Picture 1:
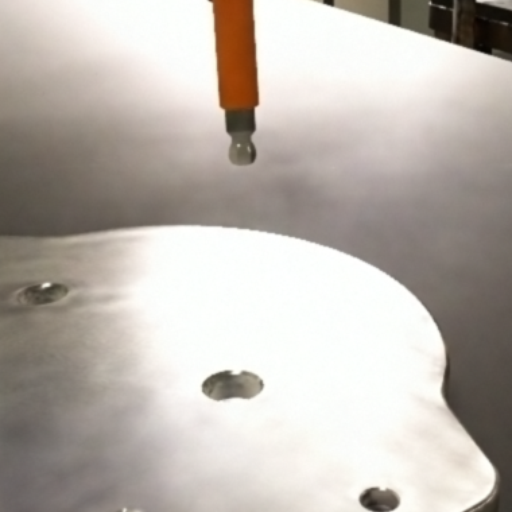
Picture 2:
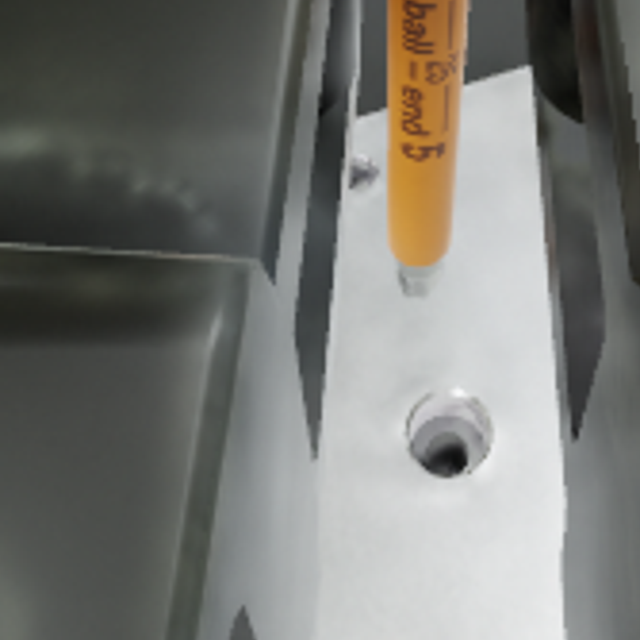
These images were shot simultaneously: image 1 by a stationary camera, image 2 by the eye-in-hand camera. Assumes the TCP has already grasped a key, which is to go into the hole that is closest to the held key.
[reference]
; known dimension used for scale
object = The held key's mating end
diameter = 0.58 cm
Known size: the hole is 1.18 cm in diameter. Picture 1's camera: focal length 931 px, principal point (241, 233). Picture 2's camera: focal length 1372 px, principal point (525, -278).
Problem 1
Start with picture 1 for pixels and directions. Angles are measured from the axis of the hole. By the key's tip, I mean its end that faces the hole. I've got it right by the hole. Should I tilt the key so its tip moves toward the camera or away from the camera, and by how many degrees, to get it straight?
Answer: Tip away from the camera, 5°

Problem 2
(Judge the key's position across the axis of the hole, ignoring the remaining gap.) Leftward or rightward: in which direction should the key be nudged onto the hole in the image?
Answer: Leftward

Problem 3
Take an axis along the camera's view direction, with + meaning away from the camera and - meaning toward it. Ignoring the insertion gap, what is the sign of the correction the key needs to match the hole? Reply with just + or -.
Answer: -

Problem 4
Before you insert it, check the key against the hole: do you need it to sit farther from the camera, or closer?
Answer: Closer

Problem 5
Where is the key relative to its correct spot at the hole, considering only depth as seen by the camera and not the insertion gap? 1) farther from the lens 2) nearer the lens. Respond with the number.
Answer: 1
